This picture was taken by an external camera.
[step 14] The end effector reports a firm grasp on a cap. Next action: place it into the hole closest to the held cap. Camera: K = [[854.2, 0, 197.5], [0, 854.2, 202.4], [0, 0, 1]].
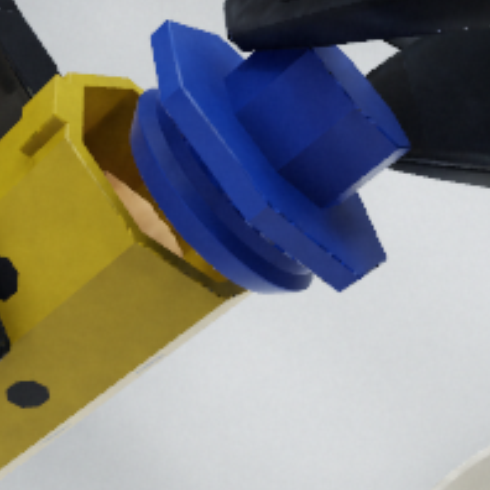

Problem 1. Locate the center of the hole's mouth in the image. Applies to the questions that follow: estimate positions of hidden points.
[173, 179]
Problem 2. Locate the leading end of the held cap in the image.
[209, 203]
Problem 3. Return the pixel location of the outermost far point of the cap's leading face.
[235, 178]
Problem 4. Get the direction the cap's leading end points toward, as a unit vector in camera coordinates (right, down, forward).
[-0.72, 0.60, 0.36]
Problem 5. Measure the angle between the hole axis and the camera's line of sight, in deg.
67°
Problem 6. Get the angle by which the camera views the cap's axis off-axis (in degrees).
70°
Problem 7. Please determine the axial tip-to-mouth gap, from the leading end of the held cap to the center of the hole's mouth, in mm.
6.9 mm
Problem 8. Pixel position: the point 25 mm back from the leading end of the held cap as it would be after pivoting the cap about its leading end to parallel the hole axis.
[333, 101]
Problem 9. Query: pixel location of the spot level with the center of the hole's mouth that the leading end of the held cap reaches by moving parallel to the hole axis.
[178, 228]
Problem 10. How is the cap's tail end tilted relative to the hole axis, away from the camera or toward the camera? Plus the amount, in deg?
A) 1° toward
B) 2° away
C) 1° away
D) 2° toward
B
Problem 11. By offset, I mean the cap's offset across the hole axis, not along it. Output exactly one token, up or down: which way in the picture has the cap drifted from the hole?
down
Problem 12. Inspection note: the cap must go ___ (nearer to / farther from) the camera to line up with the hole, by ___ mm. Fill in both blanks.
Farther from, 10.9 mm
